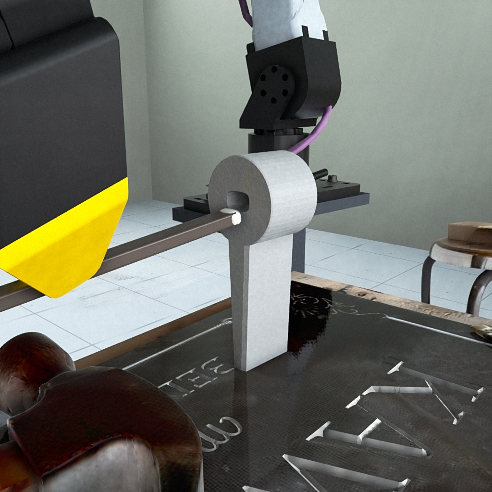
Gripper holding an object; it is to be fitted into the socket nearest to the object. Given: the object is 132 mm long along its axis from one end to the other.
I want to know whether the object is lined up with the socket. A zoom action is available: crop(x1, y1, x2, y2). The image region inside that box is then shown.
crop(120, 140, 250, 270)
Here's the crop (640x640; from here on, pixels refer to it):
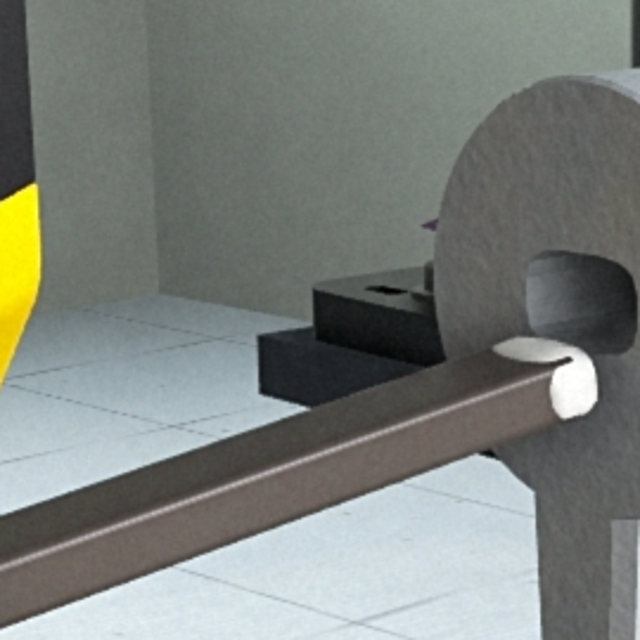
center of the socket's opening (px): (580,302)
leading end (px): (565,370)
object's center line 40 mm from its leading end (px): (66,548)
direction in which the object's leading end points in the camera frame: [0.77, -0.31, 0.55]
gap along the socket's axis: 2.9 mm
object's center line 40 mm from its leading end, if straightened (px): (96,469)
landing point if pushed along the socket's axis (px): (594,364)
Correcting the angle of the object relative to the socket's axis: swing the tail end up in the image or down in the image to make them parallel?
up
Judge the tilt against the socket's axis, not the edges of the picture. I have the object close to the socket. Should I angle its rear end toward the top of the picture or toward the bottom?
Top
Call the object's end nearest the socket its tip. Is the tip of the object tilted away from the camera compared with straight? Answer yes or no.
no
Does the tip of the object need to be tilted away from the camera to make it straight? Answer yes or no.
yes
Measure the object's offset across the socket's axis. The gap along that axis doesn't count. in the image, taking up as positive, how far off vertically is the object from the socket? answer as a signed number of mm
-4.5 mm
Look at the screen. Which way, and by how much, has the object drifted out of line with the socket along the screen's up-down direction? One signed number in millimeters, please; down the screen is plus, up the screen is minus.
+4.5 mm
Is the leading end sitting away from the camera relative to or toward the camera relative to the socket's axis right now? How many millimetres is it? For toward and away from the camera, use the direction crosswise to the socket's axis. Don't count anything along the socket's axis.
toward, 0.1 mm
